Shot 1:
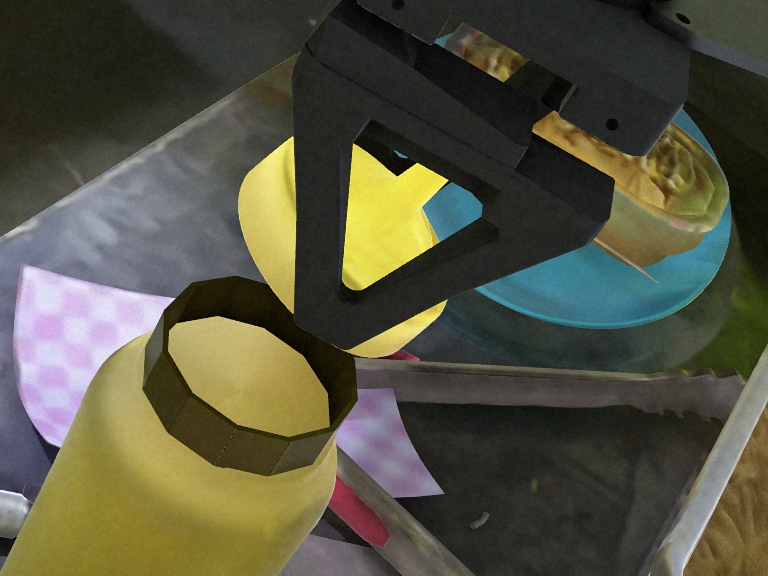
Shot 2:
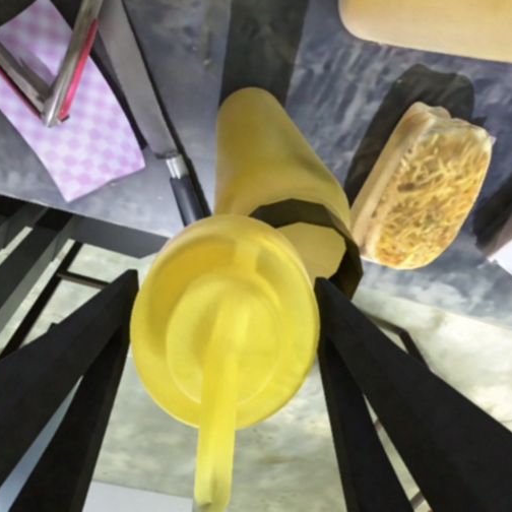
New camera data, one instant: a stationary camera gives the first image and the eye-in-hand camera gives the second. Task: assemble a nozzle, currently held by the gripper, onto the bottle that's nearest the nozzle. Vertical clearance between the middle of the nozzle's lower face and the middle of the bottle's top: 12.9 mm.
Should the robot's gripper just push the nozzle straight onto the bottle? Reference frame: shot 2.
Not yet. Tilt the nozzle's tail end 18° away from the camera, pivoting on its leading end. Move the nozzle 25.5 mm right and 8.7 mm away from the camera. Then push it straight on.
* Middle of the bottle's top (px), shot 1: (261, 355)
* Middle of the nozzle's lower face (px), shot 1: (325, 260)
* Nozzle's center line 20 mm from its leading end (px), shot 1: (380, 215)
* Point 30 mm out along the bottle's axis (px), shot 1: (311, 270)
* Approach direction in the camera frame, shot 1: [-0.42, 0.66, 0.62]
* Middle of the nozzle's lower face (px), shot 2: (226, 299)
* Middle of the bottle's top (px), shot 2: (297, 277)
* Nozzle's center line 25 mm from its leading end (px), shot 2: (222, 358)
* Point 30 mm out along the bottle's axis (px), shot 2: (322, 360)
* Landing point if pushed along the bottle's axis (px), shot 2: (225, 269)
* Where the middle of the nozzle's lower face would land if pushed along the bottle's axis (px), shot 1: (304, 294)
